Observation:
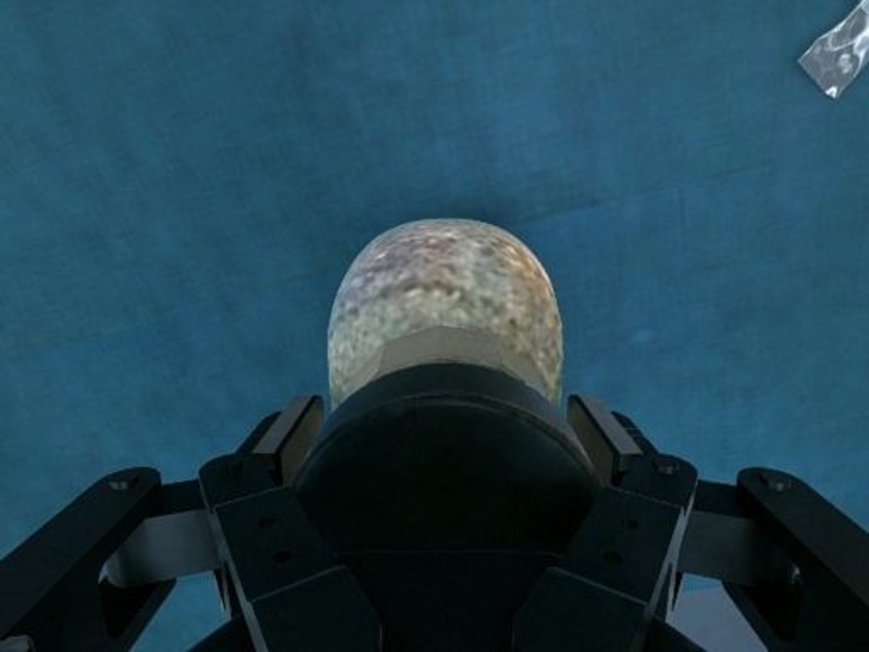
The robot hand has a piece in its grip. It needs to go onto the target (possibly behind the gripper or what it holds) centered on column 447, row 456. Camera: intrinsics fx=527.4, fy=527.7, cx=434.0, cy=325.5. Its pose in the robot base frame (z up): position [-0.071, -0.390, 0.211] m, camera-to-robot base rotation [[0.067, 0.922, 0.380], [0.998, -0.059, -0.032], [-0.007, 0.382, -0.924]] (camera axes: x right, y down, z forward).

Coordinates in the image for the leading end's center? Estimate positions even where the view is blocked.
(445, 495)
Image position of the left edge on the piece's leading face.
(305, 497)
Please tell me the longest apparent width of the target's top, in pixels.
228 px
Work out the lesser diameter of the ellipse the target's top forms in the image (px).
188 px
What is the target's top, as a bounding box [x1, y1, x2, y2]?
[333, 354, 561, 542]
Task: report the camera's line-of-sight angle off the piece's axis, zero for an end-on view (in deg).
32°
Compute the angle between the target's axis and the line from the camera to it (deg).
36°
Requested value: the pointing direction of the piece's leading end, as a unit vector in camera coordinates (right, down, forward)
[0.01, -0.24, 0.97]
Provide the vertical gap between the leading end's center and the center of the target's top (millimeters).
14.3 mm
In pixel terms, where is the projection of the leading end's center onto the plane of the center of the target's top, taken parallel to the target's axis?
(445, 457)
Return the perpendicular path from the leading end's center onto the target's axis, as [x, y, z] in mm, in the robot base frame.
[-0.3, 0.5, 0.0]
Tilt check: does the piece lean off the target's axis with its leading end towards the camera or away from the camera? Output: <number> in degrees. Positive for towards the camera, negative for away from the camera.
-8
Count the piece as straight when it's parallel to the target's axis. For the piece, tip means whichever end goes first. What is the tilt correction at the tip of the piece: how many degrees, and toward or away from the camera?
8° toward the camera
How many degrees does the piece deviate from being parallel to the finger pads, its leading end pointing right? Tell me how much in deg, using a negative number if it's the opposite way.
0
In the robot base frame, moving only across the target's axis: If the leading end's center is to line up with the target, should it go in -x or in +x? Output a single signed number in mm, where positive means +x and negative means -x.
-0.3
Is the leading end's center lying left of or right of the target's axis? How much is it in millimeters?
left, 0.5 mm
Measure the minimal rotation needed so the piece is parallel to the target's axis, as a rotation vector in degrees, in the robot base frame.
[0, 8, 0]
